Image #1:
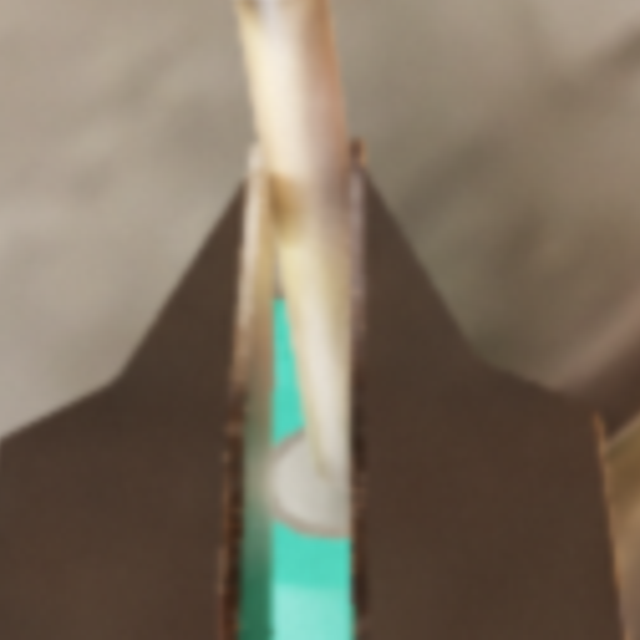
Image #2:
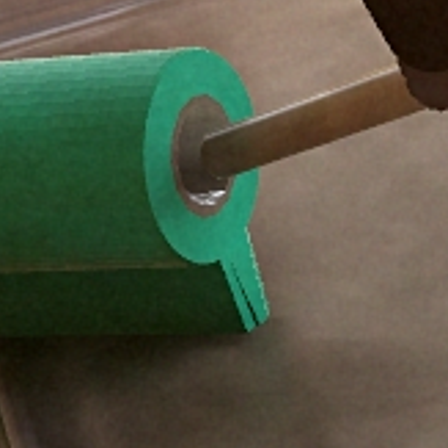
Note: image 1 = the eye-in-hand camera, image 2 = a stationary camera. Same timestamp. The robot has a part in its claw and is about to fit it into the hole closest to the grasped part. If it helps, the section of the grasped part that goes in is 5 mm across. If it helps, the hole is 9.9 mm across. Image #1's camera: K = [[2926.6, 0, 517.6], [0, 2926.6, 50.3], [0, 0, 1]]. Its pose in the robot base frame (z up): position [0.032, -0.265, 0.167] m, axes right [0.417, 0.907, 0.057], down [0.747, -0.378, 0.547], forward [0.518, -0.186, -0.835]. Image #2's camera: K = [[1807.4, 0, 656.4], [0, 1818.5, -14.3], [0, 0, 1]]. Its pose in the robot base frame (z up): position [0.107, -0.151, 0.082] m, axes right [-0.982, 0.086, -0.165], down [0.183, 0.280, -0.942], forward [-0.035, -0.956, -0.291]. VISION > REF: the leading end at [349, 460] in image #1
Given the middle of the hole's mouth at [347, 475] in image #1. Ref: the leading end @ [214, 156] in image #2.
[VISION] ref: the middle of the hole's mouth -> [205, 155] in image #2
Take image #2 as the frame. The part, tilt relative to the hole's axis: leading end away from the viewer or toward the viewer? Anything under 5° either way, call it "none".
away

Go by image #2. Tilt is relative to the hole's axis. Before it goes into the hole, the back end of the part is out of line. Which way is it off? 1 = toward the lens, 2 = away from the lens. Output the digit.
1

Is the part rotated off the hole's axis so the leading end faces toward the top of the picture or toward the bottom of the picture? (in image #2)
down

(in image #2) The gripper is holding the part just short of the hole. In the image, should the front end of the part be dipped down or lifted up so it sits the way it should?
up
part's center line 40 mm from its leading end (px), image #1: [290, 53]
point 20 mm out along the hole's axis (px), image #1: [313, 231]
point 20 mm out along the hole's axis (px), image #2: [388, 146]
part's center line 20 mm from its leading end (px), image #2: [379, 97]
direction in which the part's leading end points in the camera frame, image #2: [-0.87, 0.31, 0.38]
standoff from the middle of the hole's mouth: 1.3 mm
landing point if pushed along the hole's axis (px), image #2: [203, 156]
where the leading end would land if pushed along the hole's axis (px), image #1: [351, 475]
